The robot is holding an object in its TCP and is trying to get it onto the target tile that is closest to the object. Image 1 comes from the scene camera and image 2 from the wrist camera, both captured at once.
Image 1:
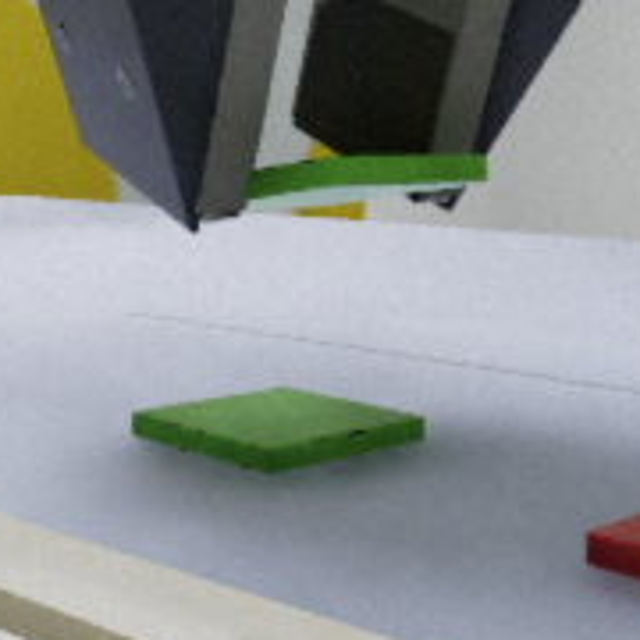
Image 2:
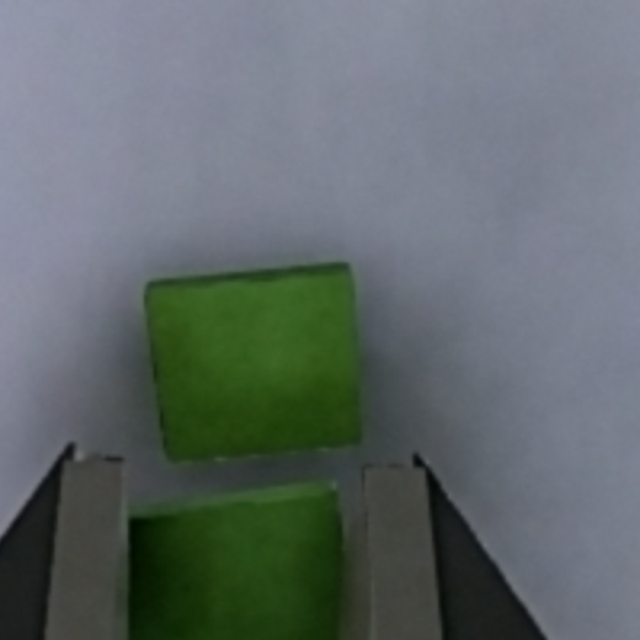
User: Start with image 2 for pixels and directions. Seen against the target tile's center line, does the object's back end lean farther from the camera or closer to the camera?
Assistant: Closer
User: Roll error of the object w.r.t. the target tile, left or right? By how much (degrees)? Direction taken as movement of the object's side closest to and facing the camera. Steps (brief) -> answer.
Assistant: Across its leading end, its midline runs from (121, 605) to (347, 577)
Matched to the target tile, that would run from (121, 601) to (347, 581)
So it's rolled about 3° left
So: 3 degrees left
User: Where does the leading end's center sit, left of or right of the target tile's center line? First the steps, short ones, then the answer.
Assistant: Leading end at (234, 592), target tile at (256, 372)
Gap along the axis ≈ 26.9 mm
Pushed straight on, it lands at (229, 461)
Its miss has a component of 32.3 px left
Scale that way ≈ 7.86 px/mm
Offset = 32.3 / 7.86 = 4.1 mm
So: Left
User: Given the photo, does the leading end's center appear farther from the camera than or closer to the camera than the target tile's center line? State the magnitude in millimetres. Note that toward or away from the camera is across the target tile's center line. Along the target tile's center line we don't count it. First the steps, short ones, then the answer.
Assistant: Image 2: leading end at (234, 592), target tile at (256, 372)
Image 1: leading end at (326, 197), target tile at (277, 414)
Let g be the gap along the axis, d the offset away from image 2's camera, and s the offset to the right in image 2
s ≈ -4.1 mm
In image 2 it looks 24.9 mm out along the axis: 0.5 g + 0.86 d + 0.02 s = 24.9
In image 1 it looks 23.6 mm out along the axis: 0.98 g - 0.16 d + 0.13 s = 23.6
Solving: g = 26.8 mm, d = 13.5 mm
So: 13.5 mm farther
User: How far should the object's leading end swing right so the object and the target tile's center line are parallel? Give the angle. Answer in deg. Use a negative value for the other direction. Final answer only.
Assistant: 0
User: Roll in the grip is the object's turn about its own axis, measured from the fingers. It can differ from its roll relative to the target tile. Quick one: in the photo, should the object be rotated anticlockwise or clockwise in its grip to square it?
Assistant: It should be rotated clockwise in its grip.
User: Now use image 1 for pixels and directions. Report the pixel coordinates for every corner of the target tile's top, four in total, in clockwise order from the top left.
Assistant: (126, 411), (284, 385), (430, 416), (268, 449)
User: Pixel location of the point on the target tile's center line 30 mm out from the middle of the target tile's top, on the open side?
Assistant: (277, 165)
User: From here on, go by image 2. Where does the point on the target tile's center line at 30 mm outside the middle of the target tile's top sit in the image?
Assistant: (267, 513)
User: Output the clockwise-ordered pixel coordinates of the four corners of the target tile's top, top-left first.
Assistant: (141, 290), (354, 268), (364, 447), (165, 466)
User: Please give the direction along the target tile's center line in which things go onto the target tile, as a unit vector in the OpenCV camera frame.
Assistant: [0.04, -0.34, 0.94]
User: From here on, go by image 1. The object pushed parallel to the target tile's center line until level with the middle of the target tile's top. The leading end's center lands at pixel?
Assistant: (325, 438)
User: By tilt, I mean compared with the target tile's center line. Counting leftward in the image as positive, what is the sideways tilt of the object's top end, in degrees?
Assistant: 6°
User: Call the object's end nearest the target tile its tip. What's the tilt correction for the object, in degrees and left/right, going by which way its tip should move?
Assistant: 6° left
